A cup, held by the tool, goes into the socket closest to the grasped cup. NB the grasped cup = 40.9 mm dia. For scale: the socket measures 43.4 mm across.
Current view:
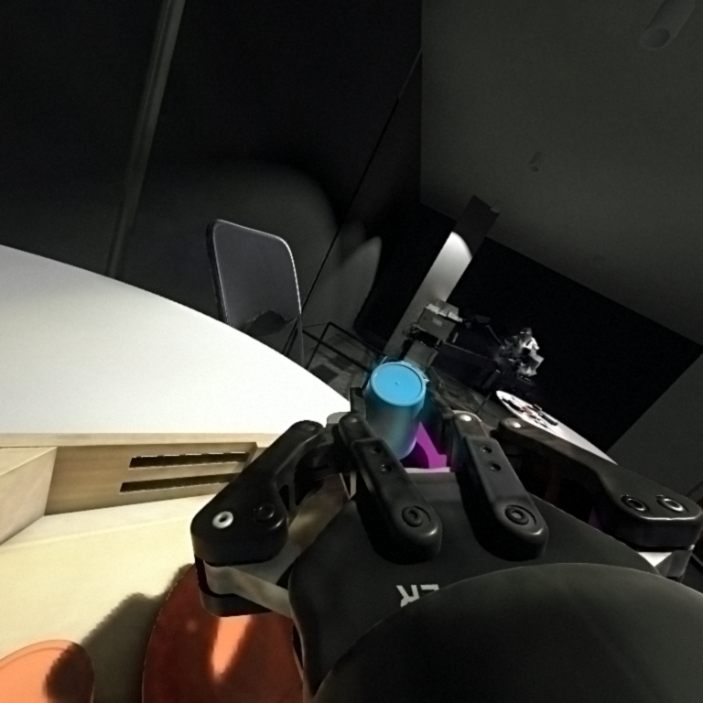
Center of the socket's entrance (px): [398, 461]
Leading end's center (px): [385, 431]
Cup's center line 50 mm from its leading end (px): [396, 386]
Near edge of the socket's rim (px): [400, 492]
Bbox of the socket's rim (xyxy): [368, 435, 428, 492]
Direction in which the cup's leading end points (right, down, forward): [-0.04, 0.70, 0.71]
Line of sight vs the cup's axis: 30°
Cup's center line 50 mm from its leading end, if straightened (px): [381, 382]
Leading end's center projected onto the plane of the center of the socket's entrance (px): [386, 456]
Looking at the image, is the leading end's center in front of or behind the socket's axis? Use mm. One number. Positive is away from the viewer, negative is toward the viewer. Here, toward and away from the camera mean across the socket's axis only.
4.2
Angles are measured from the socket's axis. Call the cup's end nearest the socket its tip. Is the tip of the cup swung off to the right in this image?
No.
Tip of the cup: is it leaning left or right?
Left.
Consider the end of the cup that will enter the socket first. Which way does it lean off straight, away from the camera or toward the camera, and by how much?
Away from the camera, 3°
